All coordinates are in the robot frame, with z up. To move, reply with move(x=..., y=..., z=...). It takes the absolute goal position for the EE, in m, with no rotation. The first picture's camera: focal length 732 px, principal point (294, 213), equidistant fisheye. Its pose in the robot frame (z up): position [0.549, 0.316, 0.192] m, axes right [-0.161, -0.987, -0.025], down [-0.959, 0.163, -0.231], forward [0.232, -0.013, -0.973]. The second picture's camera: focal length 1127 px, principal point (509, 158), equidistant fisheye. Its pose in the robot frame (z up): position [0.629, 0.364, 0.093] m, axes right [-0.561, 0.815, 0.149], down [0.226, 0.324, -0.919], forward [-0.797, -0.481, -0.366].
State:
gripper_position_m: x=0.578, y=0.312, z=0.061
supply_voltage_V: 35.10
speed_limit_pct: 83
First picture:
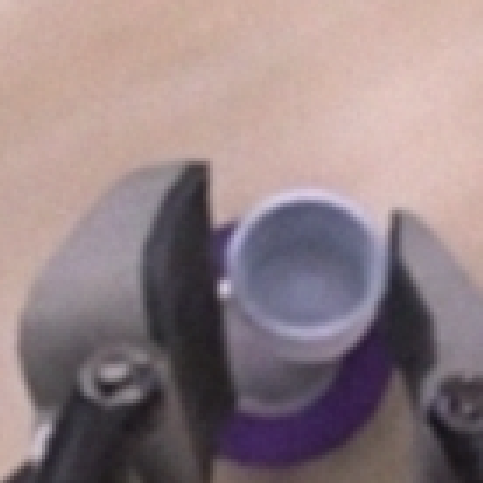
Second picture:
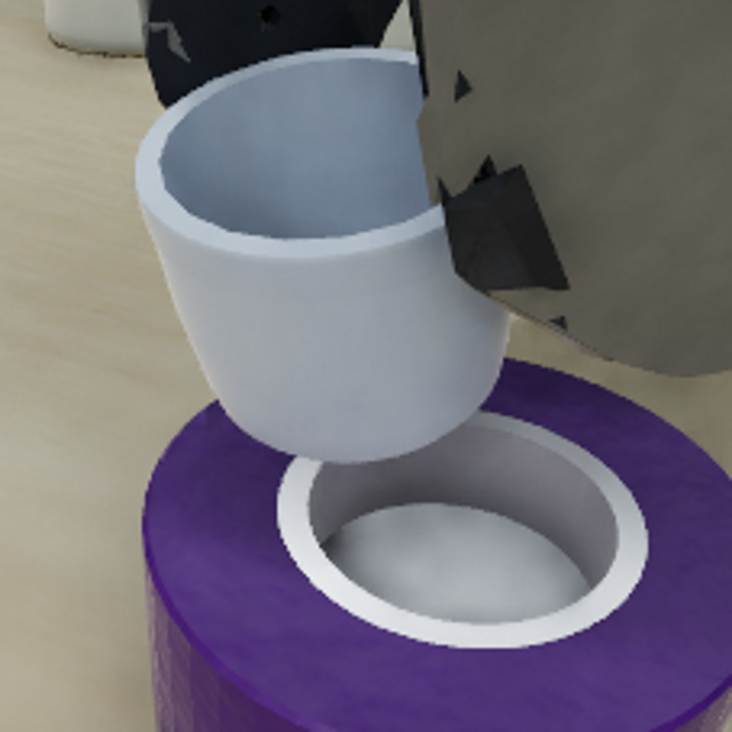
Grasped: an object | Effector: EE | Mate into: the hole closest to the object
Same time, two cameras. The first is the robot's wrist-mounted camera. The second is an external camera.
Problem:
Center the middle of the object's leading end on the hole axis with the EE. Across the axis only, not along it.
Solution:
move(x=0.573, y=0.322, z=0.061)
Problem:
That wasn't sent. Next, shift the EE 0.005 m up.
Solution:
move(x=0.578, y=0.312, z=0.066)
